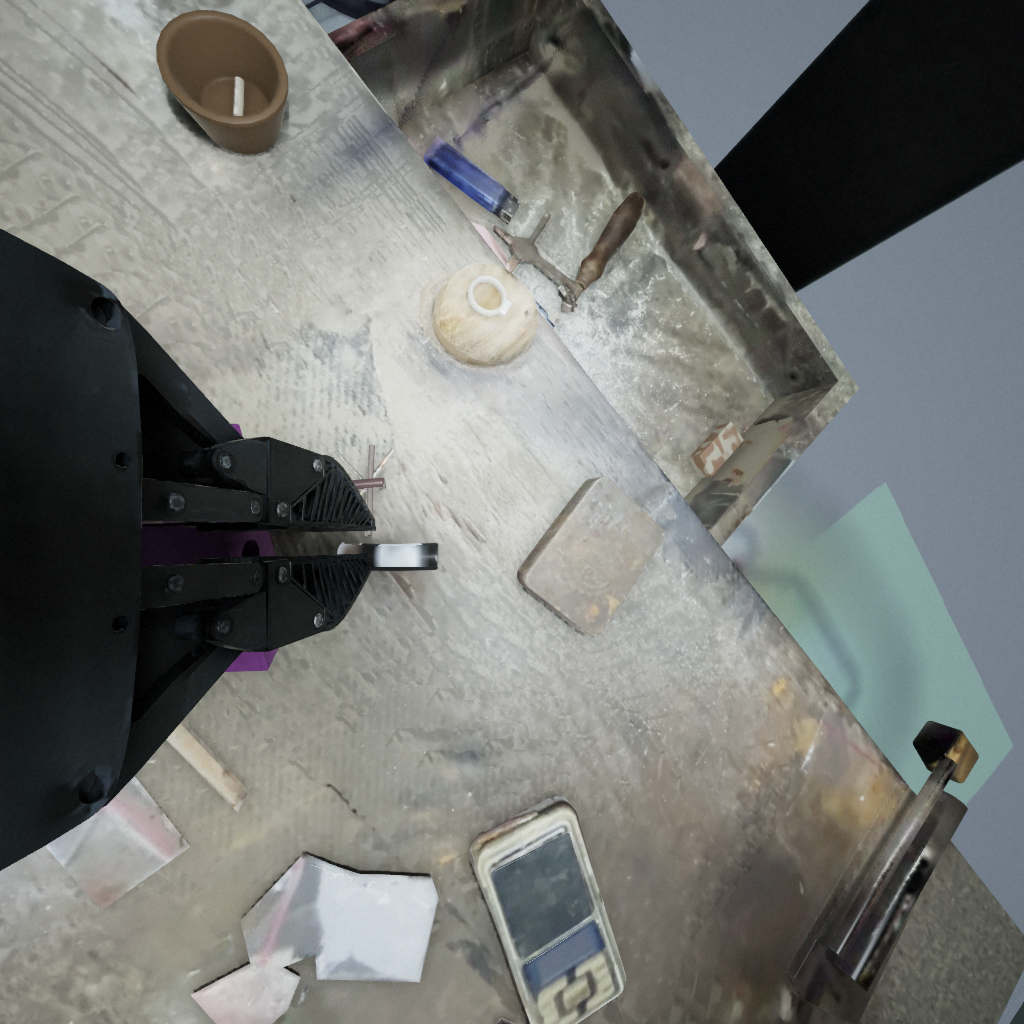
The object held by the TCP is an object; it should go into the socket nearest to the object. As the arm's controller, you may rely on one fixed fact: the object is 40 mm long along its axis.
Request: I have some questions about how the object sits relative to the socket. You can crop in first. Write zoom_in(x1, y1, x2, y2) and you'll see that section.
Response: zoom_in(220, 400, 510, 690)
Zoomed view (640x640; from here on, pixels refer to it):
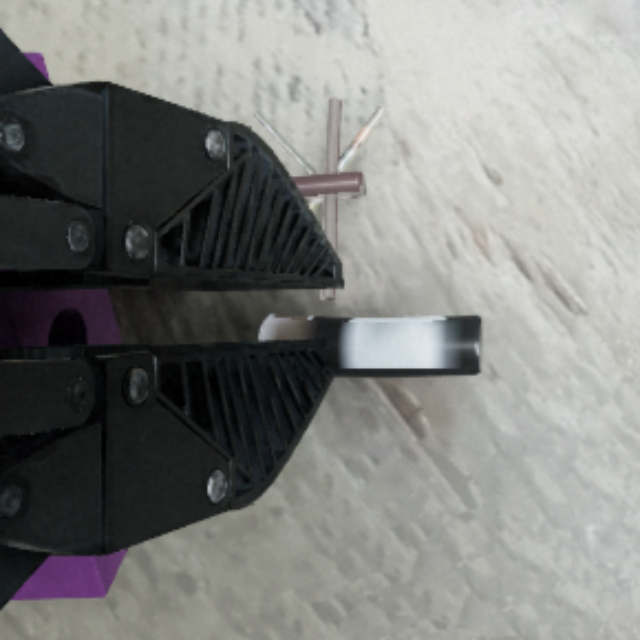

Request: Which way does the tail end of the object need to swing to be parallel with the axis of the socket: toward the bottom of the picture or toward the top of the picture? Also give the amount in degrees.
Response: 1° up

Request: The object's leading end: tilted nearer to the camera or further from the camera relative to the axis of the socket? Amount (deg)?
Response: 3° further

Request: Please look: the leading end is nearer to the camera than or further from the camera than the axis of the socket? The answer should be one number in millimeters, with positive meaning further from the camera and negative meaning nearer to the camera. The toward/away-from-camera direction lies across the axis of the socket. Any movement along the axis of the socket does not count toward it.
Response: 6.0

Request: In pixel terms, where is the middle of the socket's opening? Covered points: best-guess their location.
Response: [68, 345]

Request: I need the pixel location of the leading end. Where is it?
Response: [265, 344]

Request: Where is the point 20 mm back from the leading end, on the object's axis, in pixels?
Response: [373, 344]

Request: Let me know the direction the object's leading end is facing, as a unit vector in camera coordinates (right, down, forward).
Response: [-1.00, -0.01, -0.03]

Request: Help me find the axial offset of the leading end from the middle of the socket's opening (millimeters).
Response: 32.3

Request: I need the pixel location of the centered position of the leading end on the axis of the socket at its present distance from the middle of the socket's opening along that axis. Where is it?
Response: [255, 343]

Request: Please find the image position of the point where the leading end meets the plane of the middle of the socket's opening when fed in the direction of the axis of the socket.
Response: [83, 346]
